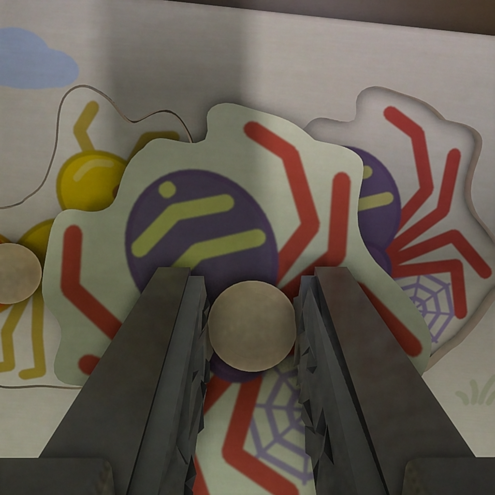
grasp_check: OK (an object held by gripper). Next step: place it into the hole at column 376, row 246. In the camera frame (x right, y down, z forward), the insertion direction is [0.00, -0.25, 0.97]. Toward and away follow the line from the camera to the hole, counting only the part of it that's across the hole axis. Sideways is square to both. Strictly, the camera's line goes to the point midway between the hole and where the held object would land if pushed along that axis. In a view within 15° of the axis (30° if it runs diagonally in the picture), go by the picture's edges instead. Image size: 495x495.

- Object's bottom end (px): x=240, y=301
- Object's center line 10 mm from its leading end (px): x=240, y=298
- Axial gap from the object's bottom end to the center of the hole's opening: 29.4 mm
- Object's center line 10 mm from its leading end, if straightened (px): x=239, y=326
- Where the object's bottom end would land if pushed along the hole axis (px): x=242, y=254

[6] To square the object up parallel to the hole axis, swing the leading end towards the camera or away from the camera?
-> Towards

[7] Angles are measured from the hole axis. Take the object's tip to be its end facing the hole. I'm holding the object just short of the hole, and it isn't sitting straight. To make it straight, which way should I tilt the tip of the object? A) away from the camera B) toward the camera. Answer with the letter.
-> B

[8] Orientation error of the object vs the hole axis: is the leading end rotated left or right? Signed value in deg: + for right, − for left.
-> -11

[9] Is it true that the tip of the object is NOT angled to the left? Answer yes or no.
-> no
